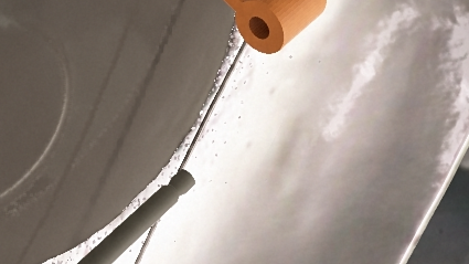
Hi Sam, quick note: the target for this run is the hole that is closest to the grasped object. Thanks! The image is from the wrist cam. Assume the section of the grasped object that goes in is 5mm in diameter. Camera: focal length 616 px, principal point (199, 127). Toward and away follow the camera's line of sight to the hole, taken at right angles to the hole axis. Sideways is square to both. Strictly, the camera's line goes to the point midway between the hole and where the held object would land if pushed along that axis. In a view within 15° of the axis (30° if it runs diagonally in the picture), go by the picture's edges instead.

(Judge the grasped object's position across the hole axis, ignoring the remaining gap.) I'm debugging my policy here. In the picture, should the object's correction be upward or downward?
Upward
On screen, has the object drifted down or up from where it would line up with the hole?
Down
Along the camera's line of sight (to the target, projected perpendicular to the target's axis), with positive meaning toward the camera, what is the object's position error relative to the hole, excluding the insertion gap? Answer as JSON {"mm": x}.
{"mm": -14}
